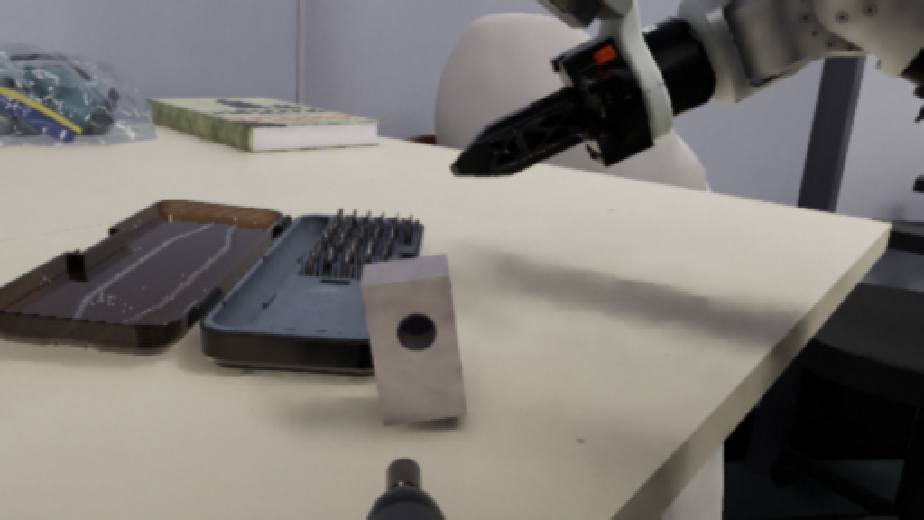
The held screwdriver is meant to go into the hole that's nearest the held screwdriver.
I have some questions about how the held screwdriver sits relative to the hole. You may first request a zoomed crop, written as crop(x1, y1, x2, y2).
crop(210, 170, 560, 520)
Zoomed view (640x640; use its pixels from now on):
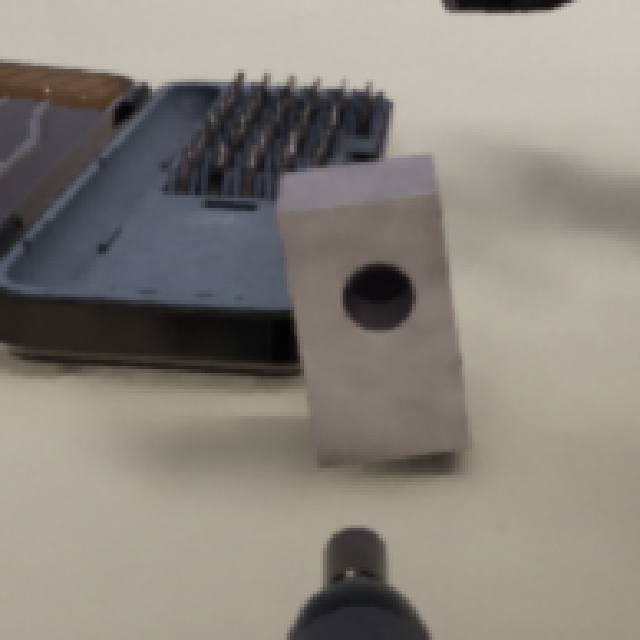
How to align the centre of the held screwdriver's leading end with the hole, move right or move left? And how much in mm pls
3.5 mm right
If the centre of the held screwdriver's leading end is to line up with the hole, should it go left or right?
Right
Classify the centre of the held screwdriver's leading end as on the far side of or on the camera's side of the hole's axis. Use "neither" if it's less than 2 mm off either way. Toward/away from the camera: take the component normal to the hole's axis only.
Camera's side
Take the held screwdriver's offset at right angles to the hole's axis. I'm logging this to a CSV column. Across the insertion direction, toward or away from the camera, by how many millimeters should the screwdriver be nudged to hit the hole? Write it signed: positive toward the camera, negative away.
-8.3
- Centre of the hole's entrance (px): (378,297)
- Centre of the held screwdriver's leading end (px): (355,554)
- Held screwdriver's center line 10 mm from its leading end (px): (356,600)
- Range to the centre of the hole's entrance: 27.1 cm
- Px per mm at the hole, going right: 5.4
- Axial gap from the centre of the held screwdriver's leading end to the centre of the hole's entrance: 101.8 mm
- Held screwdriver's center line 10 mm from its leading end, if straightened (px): (354,603)
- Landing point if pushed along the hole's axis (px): (359,256)
